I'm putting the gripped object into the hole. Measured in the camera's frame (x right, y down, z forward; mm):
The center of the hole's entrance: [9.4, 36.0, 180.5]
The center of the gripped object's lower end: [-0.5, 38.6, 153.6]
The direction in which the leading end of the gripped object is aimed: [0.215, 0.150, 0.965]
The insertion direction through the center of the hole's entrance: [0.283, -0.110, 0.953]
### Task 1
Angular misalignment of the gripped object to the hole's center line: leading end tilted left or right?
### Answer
Left
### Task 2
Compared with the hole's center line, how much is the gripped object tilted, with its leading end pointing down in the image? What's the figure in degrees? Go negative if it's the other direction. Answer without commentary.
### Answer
+15.1
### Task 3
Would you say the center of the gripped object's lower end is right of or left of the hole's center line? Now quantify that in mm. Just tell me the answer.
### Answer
1.9 mm left
